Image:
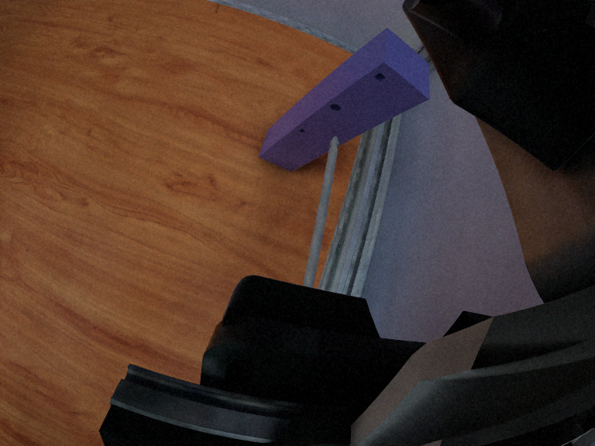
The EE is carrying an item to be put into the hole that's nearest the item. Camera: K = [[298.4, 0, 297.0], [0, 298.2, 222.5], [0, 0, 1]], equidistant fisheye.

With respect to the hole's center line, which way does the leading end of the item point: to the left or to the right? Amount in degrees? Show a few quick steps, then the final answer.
Leading end at (335, 137)
50 mm back along its center line: (324, 197)
If it were straight, that would be at (321, 202)
The difference has a component of 2.3 px to the right
At about 1.61 px/mm, that's 2.3 / 1.61 = 1.4 mm
Its back end leans asin(1.4 / 50) = 2° that way, so its leading end points to the left
Final answer: Left, 2°
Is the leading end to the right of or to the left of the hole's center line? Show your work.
Leading end at (335, 137), hole at (335, 107)
Gap along the axis ≈ 19.1 mm
Pushed straight in, it lands at (340, 115)
Its miss has a component of 6.6 px to the right
Scale that way ≈ 1.39 px/mm
Offset = 6.6 / 1.39 = 4.7 mm
Final answer: Right
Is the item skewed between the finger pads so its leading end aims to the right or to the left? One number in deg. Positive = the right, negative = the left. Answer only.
1
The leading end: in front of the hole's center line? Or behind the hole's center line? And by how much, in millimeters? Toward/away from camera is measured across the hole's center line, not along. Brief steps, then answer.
Leading end at (335, 137), hole at (335, 107)
Gap along the axis ≈ 19.1 mm
Pushed straight in, it lands at (340, 115)
Its miss has a component of 7.2 px away from the viewer
Scale that way ≈ 0.83 px/mm
Offset = 7.2 / 0.83 = 8.7 mm
Final answer: Behind, 8.7 mm
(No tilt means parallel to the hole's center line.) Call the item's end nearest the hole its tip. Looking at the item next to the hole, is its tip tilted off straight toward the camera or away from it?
Its tip is tilted off away from the camera.
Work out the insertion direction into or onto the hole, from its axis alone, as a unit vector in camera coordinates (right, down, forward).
[0.23, -0.94, 0.26]
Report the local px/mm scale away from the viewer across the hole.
0.9
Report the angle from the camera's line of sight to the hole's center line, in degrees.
52°
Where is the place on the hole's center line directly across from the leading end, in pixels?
(330, 128)
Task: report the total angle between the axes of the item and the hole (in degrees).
9°
